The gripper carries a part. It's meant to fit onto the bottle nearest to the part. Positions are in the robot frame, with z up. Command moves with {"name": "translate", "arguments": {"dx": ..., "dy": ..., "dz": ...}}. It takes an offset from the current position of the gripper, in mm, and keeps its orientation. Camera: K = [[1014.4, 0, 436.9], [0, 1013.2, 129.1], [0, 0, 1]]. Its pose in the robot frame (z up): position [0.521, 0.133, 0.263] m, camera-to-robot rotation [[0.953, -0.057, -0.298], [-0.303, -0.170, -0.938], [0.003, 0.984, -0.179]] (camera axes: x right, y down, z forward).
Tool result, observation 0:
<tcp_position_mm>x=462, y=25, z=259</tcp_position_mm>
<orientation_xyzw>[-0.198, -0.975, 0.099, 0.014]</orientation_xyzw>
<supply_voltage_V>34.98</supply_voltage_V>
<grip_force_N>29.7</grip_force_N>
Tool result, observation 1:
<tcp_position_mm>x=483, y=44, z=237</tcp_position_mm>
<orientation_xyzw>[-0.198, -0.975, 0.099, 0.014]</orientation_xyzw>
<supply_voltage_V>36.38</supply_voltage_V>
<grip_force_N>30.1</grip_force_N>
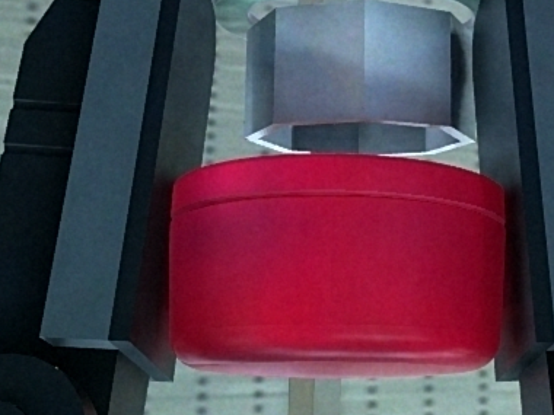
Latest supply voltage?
36.38 V

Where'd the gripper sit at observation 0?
x=462, y=25, z=259

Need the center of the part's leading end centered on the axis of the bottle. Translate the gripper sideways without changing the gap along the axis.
{"name": "translate", "arguments": {"dx": -4, "dy": -15, "dz": 0}}
